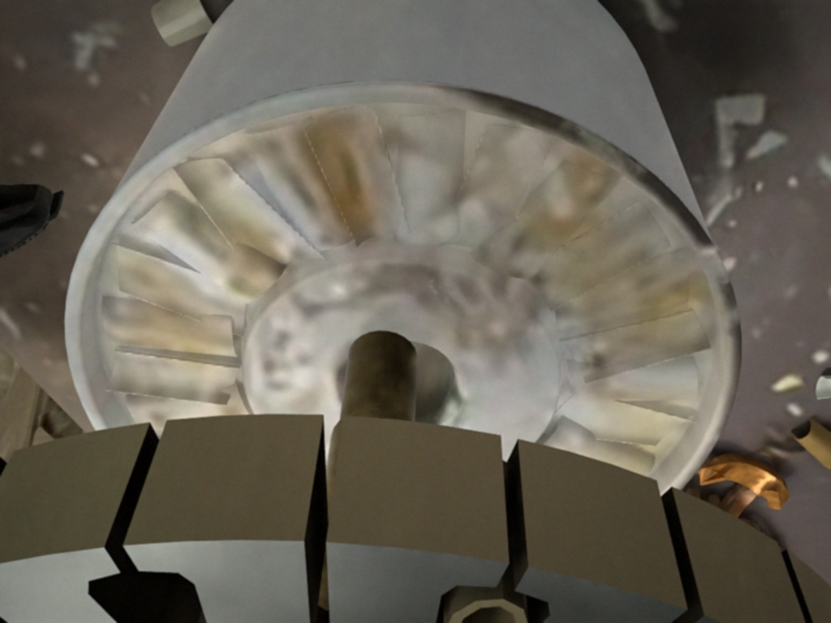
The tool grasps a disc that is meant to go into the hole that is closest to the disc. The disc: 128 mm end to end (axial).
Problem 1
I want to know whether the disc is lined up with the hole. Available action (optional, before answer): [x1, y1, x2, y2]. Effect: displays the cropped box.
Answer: [220, 170, 600, 550]
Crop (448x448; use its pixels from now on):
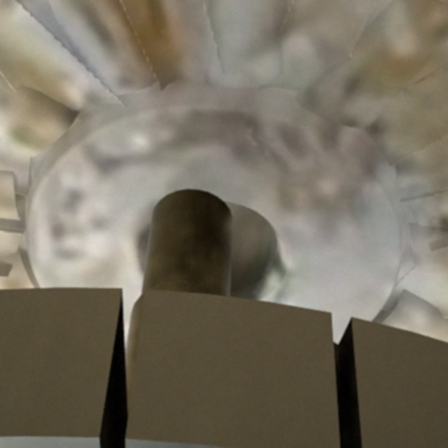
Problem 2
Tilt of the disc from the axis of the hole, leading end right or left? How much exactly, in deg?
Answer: left, 1 degree
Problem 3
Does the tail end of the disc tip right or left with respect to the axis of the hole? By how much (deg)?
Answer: right, 1 degree
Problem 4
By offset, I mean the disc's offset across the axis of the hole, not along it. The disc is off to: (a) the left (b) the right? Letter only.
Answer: a
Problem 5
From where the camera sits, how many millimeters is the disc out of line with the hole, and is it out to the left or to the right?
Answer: 4.0 mm, to the left
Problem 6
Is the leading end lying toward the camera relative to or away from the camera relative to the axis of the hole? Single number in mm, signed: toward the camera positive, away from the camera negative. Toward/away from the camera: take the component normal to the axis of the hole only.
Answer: 11.4
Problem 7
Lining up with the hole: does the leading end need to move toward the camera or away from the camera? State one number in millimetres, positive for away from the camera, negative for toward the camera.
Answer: 11.4
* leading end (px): (192, 219)
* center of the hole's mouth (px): (213, 258)
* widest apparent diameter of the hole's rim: 147 px
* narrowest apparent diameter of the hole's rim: 106 px
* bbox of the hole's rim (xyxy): [140, 202, 286, 309]
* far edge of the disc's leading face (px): (190, 248)
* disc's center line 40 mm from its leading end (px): (174, 419)
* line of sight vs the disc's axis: 41 degrees
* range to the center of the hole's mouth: 18.0 cm
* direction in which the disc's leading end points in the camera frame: [0.03, -0.62, 0.78]
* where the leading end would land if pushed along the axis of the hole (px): (193, 205)
